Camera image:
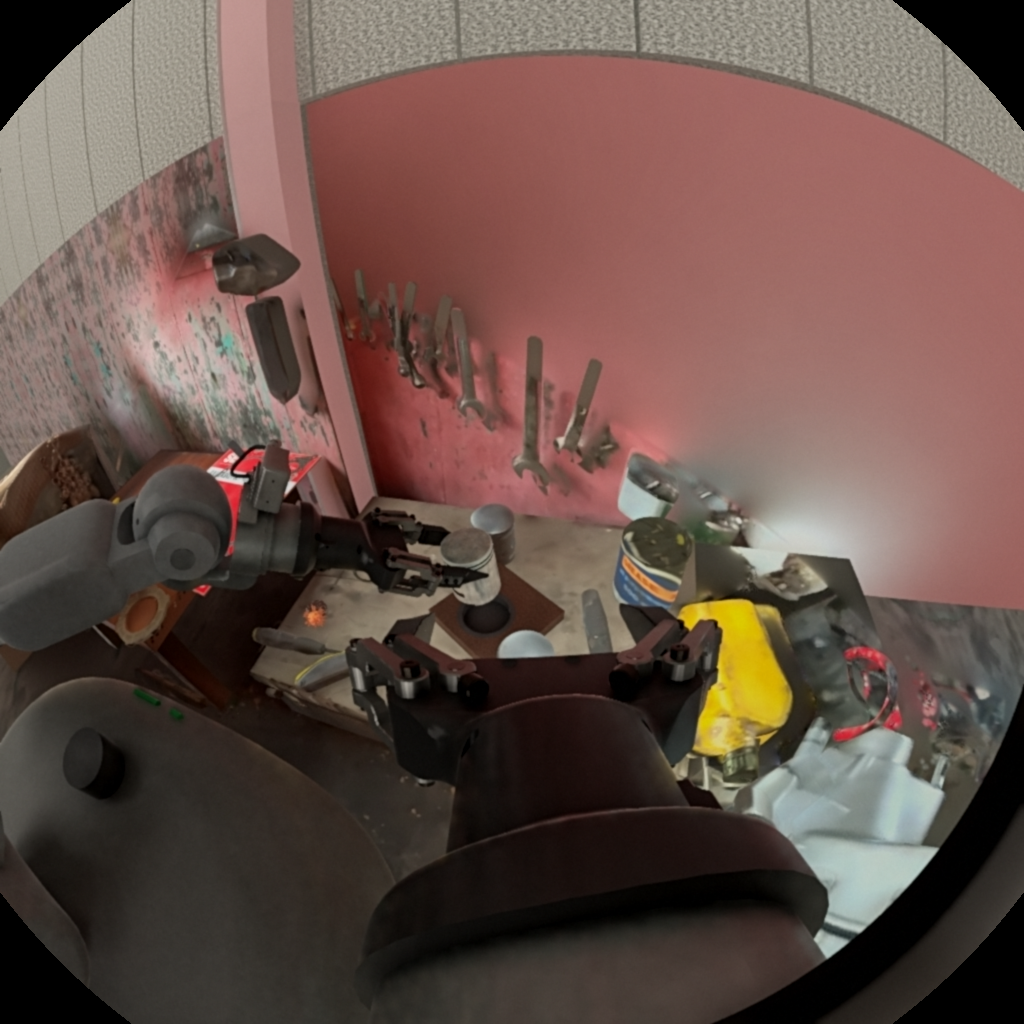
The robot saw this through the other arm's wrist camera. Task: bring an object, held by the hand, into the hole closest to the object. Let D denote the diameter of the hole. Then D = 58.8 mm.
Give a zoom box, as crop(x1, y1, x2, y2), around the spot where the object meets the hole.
crop(380, 510, 540, 670)
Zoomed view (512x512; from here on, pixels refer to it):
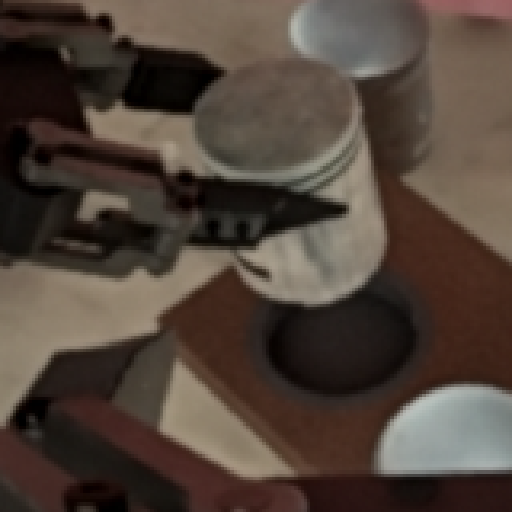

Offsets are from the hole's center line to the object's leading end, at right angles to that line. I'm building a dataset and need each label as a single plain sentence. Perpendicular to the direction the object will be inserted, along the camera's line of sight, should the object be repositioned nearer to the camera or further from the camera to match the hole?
It should be repositioned nearer to the camera.

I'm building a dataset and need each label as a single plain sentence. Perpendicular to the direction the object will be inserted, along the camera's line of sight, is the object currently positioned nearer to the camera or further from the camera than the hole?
It is positioned further from the camera.

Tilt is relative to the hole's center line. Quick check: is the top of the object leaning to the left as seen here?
Yes.

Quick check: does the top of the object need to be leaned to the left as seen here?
No.
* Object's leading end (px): (309, 244)
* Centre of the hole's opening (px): (339, 330)
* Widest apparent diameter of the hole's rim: 156 px
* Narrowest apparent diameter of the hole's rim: 125 px
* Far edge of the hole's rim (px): (330, 270)
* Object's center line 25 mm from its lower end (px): (297, 199)
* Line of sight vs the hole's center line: 35.9°
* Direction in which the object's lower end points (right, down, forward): [0.11, 0.75, 0.65]
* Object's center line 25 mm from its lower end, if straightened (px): (303, 199)
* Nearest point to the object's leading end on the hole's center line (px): (331, 272)
